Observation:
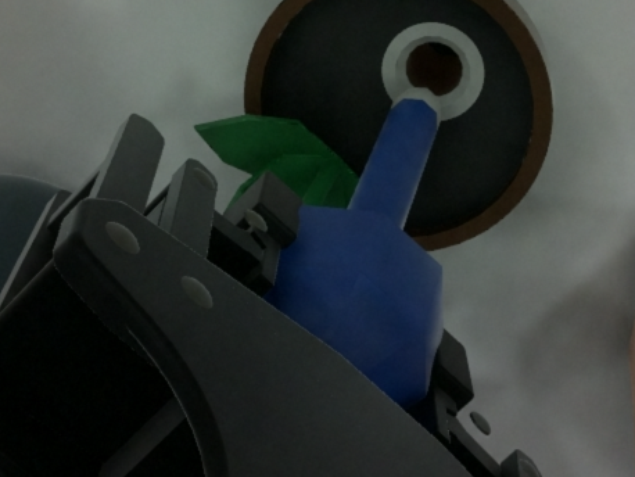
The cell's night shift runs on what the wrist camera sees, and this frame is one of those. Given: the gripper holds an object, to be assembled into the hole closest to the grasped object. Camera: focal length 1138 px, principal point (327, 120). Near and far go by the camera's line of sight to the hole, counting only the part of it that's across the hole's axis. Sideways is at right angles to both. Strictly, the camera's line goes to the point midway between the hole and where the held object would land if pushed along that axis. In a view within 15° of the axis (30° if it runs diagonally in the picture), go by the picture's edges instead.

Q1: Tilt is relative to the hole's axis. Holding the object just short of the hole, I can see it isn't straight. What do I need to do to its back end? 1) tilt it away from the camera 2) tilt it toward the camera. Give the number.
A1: 2
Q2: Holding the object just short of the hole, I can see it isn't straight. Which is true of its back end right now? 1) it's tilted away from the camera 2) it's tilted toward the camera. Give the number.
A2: 1
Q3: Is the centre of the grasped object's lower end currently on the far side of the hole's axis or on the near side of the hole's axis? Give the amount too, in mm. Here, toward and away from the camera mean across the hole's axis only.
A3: 7 mm to the far side
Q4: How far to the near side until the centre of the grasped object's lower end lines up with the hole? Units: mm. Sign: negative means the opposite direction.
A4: 7
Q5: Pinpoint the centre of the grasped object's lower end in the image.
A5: (419, 104)
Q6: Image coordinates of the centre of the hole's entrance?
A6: (432, 72)
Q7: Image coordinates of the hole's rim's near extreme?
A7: (446, 41)
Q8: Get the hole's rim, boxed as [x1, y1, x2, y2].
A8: [397, 38, 467, 105]
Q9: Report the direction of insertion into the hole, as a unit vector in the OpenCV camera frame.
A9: [0.21, -0.32, 0.93]
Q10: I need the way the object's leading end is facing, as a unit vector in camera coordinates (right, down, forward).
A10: [0.25, -0.48, 0.84]
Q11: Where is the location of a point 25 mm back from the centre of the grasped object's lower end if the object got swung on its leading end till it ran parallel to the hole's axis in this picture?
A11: (402, 143)
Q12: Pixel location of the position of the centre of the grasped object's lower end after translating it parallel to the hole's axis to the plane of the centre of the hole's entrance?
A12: (420, 102)
